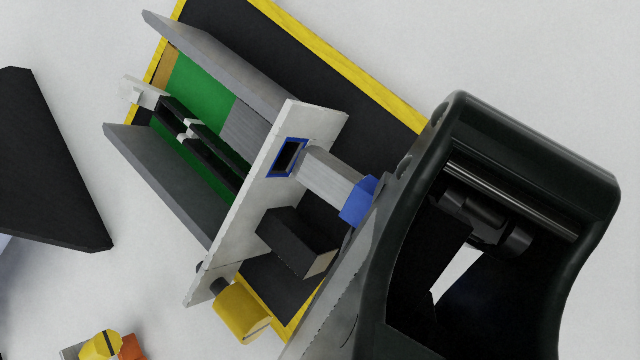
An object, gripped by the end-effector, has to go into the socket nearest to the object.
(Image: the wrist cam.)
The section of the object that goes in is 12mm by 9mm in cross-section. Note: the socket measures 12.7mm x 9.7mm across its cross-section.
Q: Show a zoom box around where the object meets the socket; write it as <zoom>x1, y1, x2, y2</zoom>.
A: <zoom>240, 80, 380, 220</zoom>
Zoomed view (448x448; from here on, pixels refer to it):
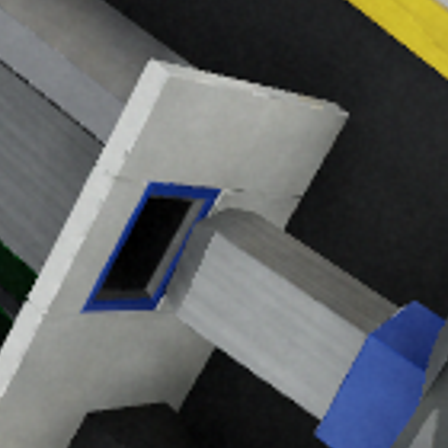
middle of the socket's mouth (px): (152, 251)
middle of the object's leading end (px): (195, 250)
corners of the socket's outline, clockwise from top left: (151, 197), (207, 202), (153, 299), (96, 301)
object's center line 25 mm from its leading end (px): (379, 377)
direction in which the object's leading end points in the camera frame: [-0.79, -0.55, 0.26]
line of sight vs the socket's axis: 60°
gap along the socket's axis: 4.0 mm
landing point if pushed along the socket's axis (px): (170, 230)
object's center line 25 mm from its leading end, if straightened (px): (359, 385)

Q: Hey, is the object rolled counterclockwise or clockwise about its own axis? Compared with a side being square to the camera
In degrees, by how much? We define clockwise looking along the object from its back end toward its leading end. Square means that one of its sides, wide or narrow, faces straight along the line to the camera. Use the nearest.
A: counterclockwise, 30°

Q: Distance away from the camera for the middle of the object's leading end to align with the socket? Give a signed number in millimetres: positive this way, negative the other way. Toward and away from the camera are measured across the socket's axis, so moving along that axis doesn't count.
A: -0.2

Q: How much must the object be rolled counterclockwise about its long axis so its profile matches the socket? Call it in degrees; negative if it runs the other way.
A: -12

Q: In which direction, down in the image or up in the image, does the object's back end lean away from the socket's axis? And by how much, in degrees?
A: up, 5°

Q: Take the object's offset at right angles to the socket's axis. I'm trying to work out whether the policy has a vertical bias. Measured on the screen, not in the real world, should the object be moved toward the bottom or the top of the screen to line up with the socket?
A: Bottom

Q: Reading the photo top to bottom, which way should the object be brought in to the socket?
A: Toward the bottom

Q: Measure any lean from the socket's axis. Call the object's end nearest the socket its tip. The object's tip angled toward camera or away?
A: toward

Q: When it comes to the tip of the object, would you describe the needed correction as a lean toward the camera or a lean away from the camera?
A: Away
